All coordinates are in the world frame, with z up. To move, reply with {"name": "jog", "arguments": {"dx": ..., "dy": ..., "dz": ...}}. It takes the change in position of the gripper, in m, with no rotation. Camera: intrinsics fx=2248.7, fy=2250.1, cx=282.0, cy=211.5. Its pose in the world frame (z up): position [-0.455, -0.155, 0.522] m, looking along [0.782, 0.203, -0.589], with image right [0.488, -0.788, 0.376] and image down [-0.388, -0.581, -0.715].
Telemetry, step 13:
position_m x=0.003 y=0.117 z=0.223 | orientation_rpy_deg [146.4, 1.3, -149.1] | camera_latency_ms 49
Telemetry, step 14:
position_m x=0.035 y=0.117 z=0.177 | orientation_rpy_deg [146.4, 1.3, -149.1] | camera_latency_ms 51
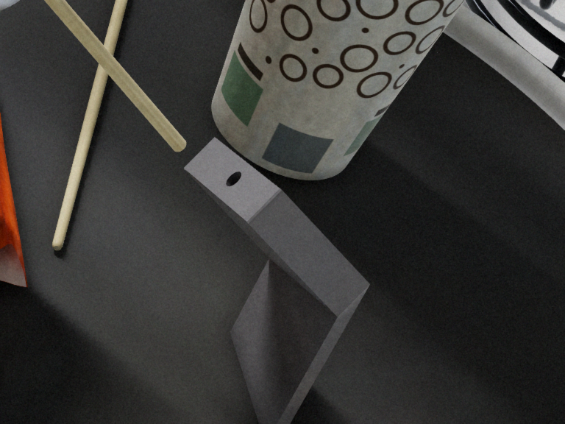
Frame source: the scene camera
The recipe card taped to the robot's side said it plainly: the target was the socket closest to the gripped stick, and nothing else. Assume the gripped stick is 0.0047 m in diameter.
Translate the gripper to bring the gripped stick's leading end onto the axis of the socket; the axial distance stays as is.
{"name": "jog", "arguments": {"dx": 0.003, "dy": -0.001, "dz": 0.004}}

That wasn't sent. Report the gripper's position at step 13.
x=0.003 y=0.117 z=0.223
